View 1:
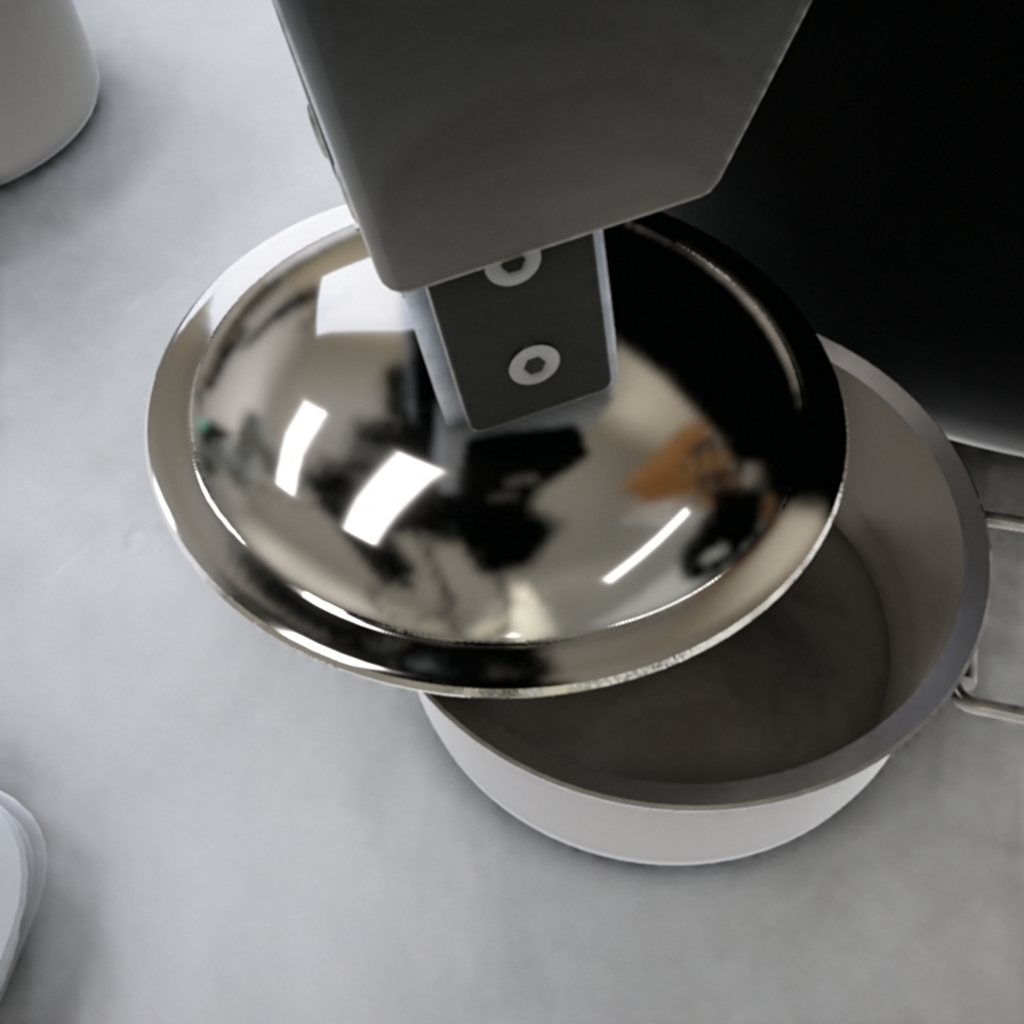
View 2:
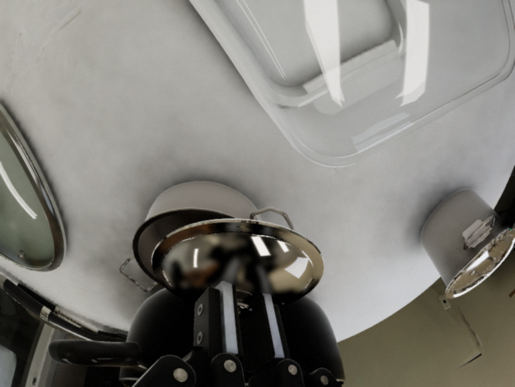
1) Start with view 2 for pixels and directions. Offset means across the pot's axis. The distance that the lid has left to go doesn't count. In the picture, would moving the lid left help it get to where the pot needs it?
Yes
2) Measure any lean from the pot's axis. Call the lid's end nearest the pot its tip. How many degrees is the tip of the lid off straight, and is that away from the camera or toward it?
4°, toward the camera
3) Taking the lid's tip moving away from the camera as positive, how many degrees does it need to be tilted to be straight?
4°
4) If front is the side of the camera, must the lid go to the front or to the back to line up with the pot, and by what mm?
To the back, 12.7 mm.
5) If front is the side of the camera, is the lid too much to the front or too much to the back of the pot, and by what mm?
Too much to the front, 12.7 mm.
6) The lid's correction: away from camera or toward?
Away from the camera.
